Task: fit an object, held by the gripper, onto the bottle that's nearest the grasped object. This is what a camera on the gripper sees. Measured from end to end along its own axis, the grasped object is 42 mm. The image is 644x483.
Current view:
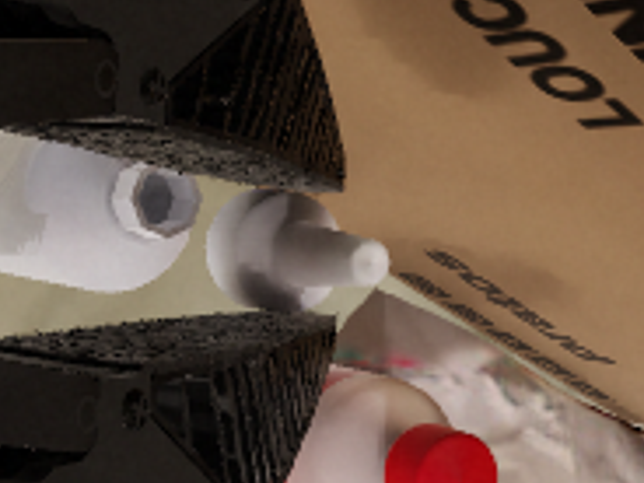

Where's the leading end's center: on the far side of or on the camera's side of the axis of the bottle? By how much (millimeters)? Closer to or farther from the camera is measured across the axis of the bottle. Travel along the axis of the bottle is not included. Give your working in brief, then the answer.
Leading end at x=258, y=248, bottle at x=166, y=198
Gap along the axis ≈ 35.1 mm
Pushed straight on, it lands at x=179, y=243
Its miss has a component of 13.0 px away from the camera
Scale that way ≈ 4.84 px/mm
Offset = 13.0 / 4.84 = 2.7 mm
=> 2.7 mm to the far side
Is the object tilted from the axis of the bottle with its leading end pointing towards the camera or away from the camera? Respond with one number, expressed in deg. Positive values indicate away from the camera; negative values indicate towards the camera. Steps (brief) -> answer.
Leading end at x=258, y=248
30 mm back along its center line: x=334, y=258
If it were straight, that would be at x=348, y=254
The difference has a component of 14.2 px towards the camera
At about 6.0 px/mm, that's 14.2 / 6.0 = 2.4 mm
Its back end leans asin(2.4 / 30) = 5° that way, so its leading end points away from the camera
=> +5
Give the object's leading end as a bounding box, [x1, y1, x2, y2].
[203, 189, 311, 308]
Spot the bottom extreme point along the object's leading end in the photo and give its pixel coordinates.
x=258, y=308
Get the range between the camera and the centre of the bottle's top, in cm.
23.9 cm
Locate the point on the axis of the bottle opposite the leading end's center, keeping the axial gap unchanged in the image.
x=245, y=197
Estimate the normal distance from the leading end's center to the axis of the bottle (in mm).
8.6
